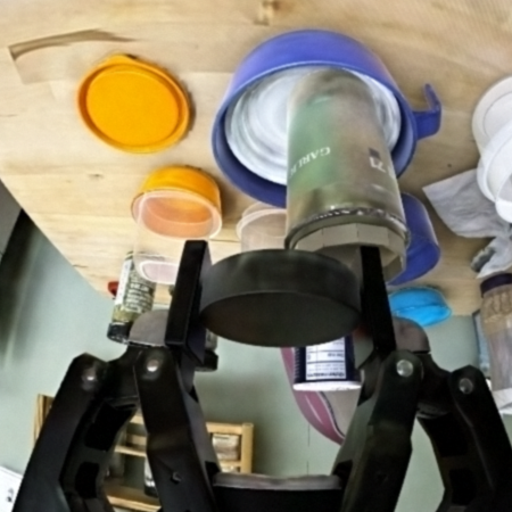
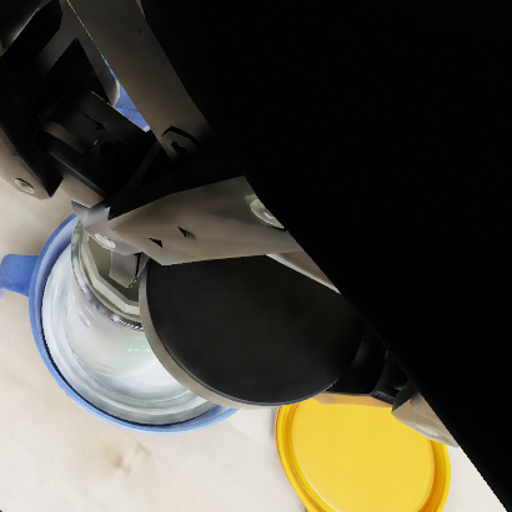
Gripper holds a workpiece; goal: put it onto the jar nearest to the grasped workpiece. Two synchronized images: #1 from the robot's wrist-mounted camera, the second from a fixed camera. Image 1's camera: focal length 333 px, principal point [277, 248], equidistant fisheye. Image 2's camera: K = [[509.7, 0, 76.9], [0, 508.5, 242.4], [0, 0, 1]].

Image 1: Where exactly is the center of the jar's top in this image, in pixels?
[349, 271]
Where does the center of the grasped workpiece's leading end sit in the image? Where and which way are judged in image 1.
[280, 290]
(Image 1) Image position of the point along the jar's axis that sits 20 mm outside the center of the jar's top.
[353, 323]
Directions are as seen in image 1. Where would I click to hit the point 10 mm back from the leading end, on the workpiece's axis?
[280, 319]
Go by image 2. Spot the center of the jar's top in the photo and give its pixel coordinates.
[158, 239]
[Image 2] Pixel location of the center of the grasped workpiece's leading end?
[239, 304]
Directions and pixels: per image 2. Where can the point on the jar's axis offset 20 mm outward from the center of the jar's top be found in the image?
[173, 206]
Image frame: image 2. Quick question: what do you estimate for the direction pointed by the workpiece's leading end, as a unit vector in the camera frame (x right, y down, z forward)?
[-0.01, 0.34, 0.94]
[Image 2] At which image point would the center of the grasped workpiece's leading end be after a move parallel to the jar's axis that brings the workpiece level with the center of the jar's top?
[223, 317]
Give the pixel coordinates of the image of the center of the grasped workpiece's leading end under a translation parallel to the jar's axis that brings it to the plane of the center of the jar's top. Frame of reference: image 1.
[281, 255]
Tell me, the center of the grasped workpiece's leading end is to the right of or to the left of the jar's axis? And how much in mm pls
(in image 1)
24.0 mm left
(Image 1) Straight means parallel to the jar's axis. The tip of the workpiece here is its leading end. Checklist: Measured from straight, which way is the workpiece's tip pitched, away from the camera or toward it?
The tip is pitched 3.9° away from the camera.
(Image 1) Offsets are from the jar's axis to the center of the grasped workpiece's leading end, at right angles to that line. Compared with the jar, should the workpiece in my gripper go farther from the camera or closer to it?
It should go farther from the camera.
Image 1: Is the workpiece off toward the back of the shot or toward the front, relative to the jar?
Toward the front
